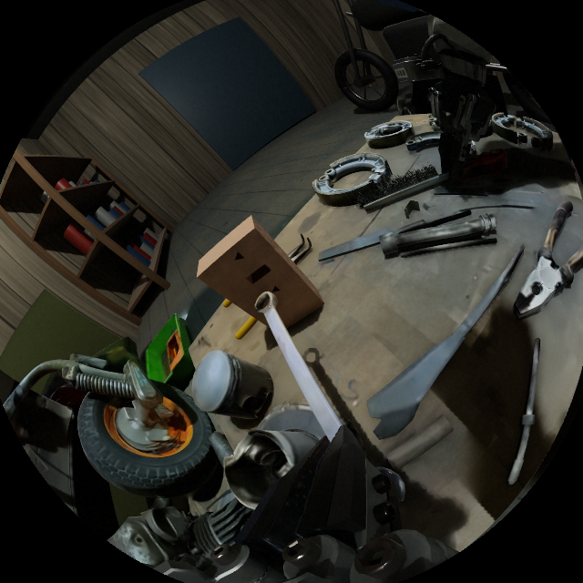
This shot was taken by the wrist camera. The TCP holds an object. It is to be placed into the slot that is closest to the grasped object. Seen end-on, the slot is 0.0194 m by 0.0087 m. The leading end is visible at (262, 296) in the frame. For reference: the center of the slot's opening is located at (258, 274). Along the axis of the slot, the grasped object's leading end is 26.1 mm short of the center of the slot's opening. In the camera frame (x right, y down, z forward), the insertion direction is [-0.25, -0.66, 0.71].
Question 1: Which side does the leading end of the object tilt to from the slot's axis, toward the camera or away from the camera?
Away
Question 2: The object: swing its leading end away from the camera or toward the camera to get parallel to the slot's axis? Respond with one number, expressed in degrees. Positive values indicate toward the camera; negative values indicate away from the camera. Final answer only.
6
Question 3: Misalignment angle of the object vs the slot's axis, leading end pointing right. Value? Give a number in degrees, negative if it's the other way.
-8
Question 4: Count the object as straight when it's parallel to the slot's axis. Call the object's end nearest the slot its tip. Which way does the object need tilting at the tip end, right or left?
Right
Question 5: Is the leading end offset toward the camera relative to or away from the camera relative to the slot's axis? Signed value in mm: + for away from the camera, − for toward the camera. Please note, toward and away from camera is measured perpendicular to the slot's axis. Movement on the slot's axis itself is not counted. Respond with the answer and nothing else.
1
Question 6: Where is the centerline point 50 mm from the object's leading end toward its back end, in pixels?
(288, 347)
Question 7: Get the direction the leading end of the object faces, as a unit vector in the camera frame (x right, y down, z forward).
[-0.38, -0.54, 0.75]
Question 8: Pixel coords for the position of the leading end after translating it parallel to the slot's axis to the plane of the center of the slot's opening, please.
(257, 275)
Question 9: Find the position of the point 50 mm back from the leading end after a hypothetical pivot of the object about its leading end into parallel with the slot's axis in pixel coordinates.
(277, 356)
